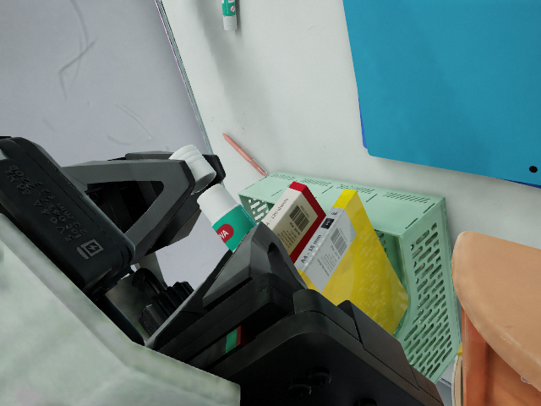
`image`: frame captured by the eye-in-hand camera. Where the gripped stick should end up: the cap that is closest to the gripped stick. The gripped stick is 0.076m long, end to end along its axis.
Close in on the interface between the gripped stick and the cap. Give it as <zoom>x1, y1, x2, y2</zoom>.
<zoom>160, 150, 260, 250</zoom>
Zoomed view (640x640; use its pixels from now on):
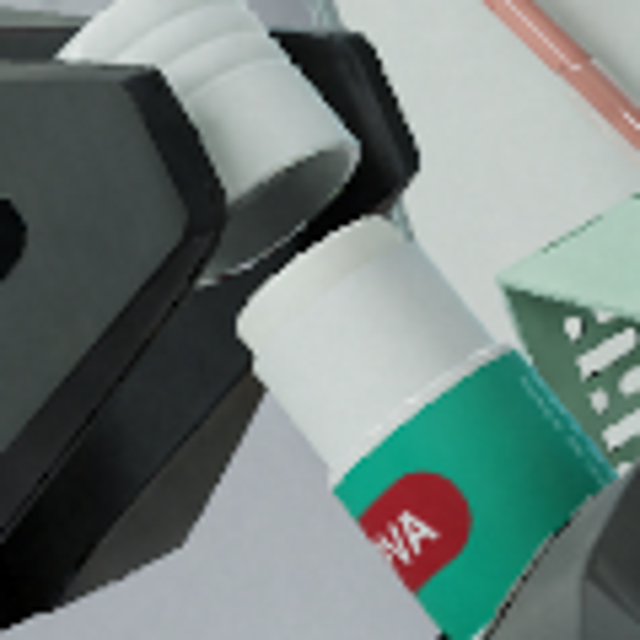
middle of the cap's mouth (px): [268, 215]
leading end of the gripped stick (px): [308, 270]
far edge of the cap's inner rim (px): [286, 237]
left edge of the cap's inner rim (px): [185, 278]
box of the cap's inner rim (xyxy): [184, 148, 351, 280]
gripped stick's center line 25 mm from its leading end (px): [491, 504]
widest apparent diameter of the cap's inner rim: 206 px
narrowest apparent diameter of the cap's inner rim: 59 px
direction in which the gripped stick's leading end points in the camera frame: [-0.62, -0.78, 0.07]
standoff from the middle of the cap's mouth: 7.3 mm
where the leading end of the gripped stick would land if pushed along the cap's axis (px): [256, 203]
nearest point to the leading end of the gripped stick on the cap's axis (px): [319, 279]

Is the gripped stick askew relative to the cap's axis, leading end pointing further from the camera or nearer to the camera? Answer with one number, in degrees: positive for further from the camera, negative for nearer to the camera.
-4

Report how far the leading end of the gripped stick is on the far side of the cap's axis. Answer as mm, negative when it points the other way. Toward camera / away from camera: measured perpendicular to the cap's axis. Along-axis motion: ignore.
-4.8

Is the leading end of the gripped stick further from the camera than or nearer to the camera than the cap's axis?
nearer
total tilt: 4 degrees
